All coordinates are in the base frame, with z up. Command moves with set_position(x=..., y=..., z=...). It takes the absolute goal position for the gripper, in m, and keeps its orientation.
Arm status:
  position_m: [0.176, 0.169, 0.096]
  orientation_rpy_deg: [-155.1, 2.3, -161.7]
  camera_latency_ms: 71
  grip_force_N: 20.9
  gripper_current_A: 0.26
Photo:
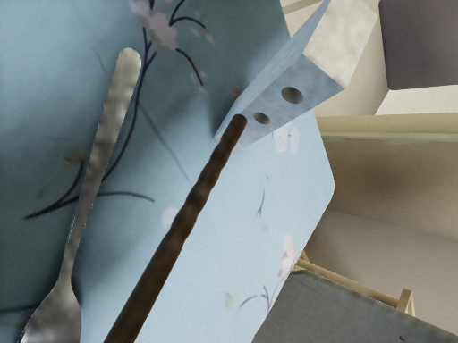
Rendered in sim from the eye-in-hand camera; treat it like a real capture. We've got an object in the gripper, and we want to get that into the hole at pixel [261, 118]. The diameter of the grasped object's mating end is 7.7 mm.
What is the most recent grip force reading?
20.9 N
